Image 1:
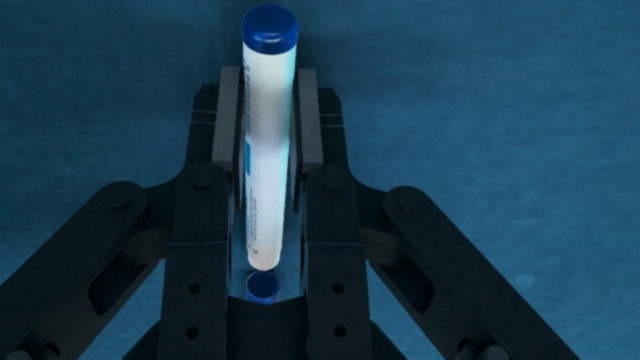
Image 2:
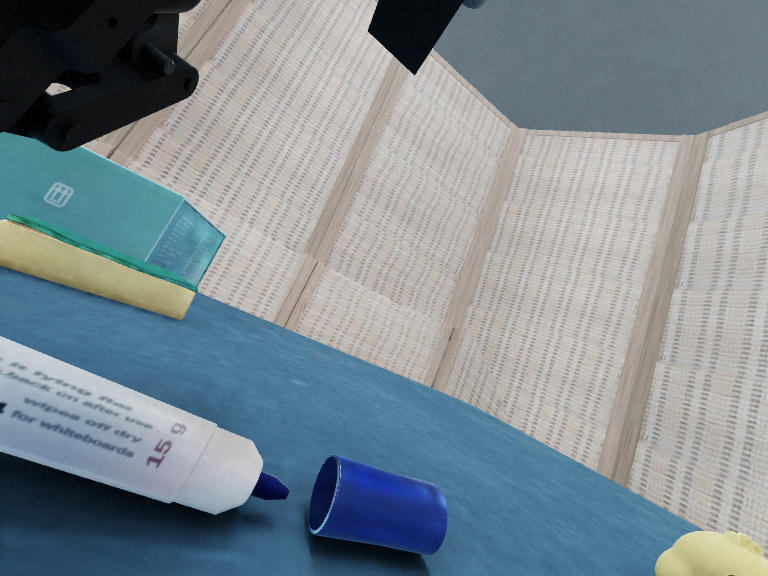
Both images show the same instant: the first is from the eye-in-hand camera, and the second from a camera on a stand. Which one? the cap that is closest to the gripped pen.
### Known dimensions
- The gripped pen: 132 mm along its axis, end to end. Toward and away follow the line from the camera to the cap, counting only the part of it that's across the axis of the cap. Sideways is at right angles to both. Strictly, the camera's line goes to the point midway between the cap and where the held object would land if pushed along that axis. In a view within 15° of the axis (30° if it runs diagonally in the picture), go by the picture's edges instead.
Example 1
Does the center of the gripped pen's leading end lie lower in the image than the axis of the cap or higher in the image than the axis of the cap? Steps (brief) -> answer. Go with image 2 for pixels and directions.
Leading end at (286, 494), cap at (323, 491)
Gap along the axis ≈ 7.5 mm
Pushed straight in, it lands at (318, 501)
Its miss has a component of 11.1 px toward the bottom of the picture
Scale that way ≈ 5.54 px/mm
Offset = 11.1 / 5.54 = 2.0 mm
=> Lower
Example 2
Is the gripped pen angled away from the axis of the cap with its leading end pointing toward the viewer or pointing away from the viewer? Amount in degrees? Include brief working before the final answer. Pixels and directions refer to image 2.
Leading end at (286, 494)
30 mm back along its center line: (142, 442)
If it were straight, that would be at (133, 458)
The difference has a component of 1.1 px toward the viewer
At about 0.69 px/mm, that's 1.1 / 0.69 = 1.6 mm
Its back end leans asin(1.6 / 30) = 3° that way, so its leading end points away from the viewer
=> 3° away
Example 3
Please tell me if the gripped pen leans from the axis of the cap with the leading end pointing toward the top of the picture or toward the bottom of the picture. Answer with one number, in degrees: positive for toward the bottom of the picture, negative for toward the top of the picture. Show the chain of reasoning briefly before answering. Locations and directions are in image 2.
Leading end at (286, 494)
30 mm back along its center line: (142, 442)
If it were straight, that would be at (133, 458)
The difference has a component of 18.9 px toward the top of the picture
At about 7.01 px/mm, that's 18.9 / 7.01 = 2.7 mm
Its back end leans asin(2.7 / 30) = 5° that way, so its leading end points toward the bottom of the picture
=> 5
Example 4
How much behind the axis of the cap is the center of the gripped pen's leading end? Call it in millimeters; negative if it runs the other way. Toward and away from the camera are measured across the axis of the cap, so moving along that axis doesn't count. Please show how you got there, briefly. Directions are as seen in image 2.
Image 2: leading end at (286, 494), cap at (323, 491)
Image 1: leading end at (263, 270), cap at (262, 284)
Let g be the gap along the axis, d the offset away from image 2's camera, and s the offset downward in image 2
s ≈ 2.0 mm
In image 2 it looks 7.4 mm out along the axis: 0.94 g + 0.35 d = 7.4
In image 1 it looks 0.1 mm across the axis (right is positive): 0.87 d - 0.49 s = 0.1
Solving: g = 7.4 mm, d = 1.2 mm
=> 1.2
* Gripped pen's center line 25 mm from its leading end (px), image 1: (264, 239)
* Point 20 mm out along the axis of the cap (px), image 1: (263, 257)
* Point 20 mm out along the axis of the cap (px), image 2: (233, 469)
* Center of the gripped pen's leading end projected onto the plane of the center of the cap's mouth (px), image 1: (263, 279)
